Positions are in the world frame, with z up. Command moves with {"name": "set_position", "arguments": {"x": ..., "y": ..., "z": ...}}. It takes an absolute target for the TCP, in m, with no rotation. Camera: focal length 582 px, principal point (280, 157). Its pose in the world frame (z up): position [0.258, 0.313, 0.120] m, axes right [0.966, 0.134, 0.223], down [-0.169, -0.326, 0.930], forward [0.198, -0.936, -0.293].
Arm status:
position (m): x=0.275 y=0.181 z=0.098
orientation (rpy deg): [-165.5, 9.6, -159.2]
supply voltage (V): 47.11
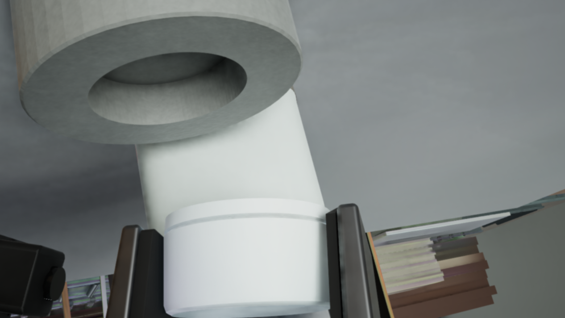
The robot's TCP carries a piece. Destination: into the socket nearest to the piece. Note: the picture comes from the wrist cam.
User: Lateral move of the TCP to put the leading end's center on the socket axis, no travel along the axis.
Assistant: {"name": "set_position", "arguments": {"x": 0.263, "y": 0.177, "z": 0.098}}

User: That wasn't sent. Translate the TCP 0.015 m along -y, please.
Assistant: {"name": "set_position", "arguments": {"x": 0.275, "y": 0.166, "z": 0.098}}
